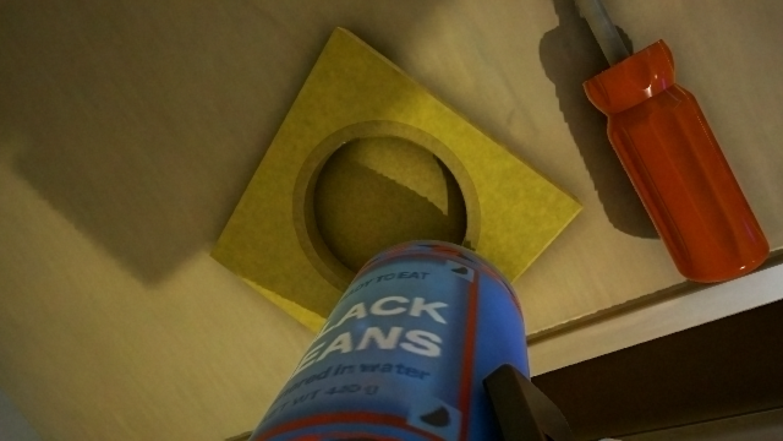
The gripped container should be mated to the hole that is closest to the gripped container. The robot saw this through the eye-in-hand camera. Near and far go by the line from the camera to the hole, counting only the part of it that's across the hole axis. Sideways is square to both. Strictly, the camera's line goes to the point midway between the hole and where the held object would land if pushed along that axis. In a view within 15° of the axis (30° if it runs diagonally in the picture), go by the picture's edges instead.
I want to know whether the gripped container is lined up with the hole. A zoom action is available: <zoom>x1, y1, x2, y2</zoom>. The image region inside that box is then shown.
<zoom>240, 11, 670, 441</zoom>
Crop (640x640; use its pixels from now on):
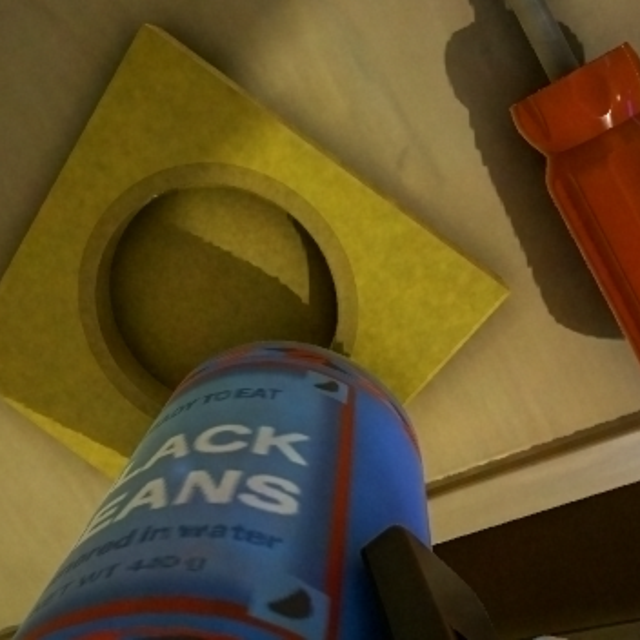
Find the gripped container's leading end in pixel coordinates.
(285, 462)
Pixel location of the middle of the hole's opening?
(211, 309)
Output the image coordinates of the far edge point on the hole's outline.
(169, 409)
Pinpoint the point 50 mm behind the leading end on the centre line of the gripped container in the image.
(254, 588)
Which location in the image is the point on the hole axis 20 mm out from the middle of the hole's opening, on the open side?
(194, 331)
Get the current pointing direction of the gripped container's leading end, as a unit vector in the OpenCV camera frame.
[0.21, -0.32, 0.92]
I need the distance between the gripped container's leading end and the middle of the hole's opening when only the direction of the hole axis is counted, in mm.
20.3 mm
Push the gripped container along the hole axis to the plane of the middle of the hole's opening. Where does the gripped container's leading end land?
(294, 429)
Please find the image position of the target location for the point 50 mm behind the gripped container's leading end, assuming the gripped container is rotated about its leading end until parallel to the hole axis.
(253, 584)
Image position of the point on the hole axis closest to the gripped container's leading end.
(194, 331)
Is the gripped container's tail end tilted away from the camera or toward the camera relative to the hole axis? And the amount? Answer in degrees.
Away, 1.2 degrees
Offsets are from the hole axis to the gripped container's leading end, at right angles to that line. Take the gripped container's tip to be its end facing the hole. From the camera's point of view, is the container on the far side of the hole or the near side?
The far side
